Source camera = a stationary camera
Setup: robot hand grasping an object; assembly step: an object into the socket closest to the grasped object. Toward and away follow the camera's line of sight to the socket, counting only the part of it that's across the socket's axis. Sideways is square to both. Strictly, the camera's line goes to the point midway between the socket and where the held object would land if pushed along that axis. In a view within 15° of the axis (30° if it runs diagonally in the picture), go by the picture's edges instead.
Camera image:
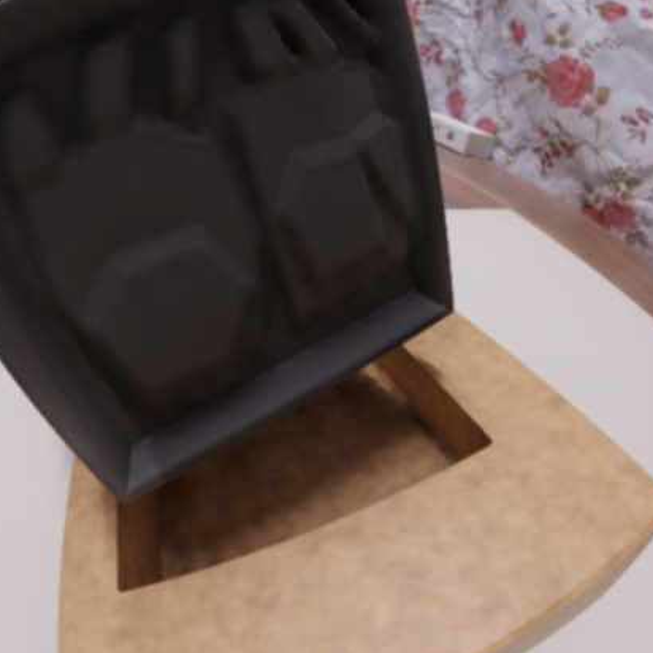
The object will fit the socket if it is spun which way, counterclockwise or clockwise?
clockwise

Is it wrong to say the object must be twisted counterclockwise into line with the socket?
Yes

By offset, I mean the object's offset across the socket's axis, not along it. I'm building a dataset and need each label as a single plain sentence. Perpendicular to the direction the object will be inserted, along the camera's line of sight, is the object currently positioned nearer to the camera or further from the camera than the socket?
It is positioned further from the camera.

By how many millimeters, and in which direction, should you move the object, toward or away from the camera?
7.4 mm toward the camera

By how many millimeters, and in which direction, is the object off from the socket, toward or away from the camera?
7.4 mm away from the camera

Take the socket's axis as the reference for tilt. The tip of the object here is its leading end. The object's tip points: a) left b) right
b
